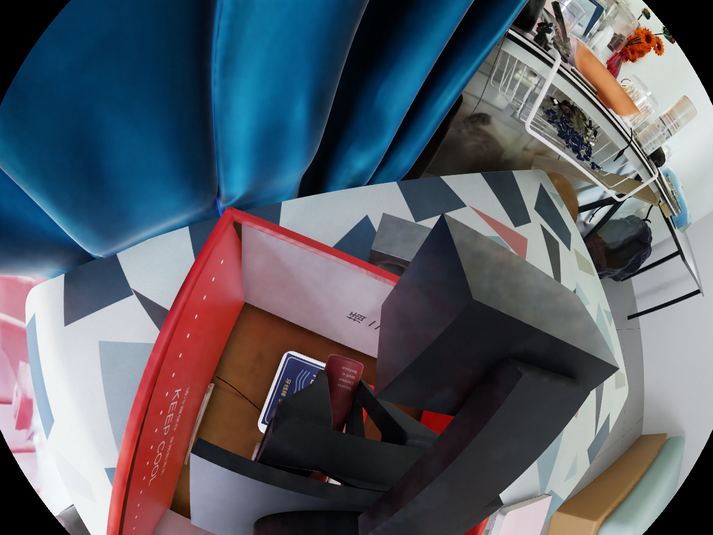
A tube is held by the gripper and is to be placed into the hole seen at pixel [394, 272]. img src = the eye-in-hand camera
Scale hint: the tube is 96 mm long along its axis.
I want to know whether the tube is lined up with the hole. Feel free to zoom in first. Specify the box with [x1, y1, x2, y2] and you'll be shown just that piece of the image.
[190, 170, 490, 470]
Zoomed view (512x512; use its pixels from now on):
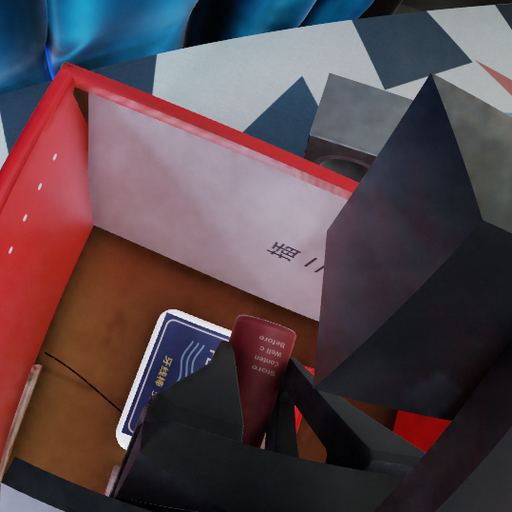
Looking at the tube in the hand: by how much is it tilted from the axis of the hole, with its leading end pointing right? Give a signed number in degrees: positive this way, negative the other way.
0
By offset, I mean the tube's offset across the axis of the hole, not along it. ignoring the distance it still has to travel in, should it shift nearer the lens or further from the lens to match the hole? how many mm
further from the lens, 19.6 mm
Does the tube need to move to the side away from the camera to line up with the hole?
Yes
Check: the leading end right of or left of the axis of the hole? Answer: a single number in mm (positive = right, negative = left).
-13.6
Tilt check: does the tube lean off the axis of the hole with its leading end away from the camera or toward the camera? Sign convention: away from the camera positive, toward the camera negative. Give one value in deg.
-1
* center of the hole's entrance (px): (348, 174)
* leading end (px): (267, 323)
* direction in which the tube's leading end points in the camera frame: [0.30, -0.86, 0.41]
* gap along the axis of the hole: 75.7 mm
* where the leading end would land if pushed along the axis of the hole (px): (324, 145)
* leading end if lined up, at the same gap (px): (300, 338)
